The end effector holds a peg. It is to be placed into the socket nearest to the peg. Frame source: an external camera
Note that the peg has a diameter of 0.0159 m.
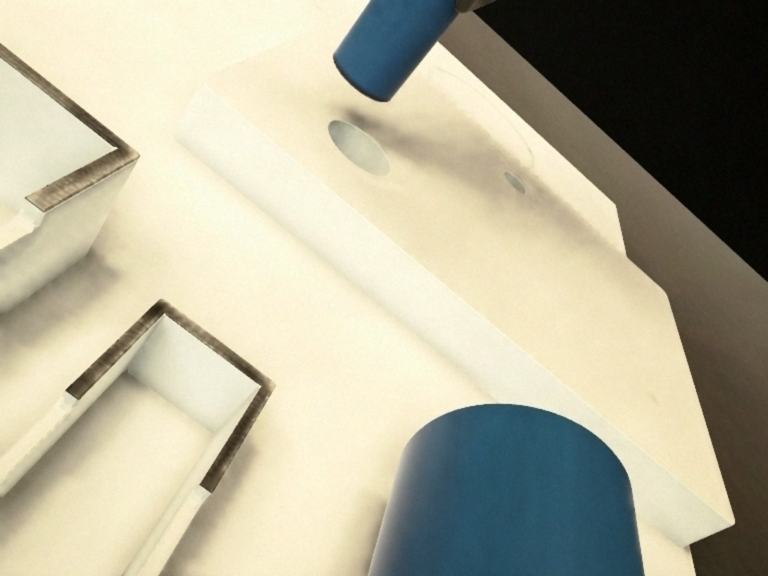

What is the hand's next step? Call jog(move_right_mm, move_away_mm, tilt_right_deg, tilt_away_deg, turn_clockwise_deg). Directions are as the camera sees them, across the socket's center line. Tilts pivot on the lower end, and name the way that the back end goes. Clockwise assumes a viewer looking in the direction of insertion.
jog(9.1, -4.2, 0, 1, 0)
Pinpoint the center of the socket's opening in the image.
x=360, y=147
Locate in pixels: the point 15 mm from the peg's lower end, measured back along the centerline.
x=403, y=22
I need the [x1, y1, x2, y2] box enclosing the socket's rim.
[328, 120, 390, 175]
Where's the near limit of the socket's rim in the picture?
x=351, y=160
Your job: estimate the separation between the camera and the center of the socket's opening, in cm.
14.3 cm
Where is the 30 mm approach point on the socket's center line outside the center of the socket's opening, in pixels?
x=446, y=40
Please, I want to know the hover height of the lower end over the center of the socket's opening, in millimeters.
11.0 mm
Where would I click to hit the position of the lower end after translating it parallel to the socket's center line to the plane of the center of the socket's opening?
x=333, y=115
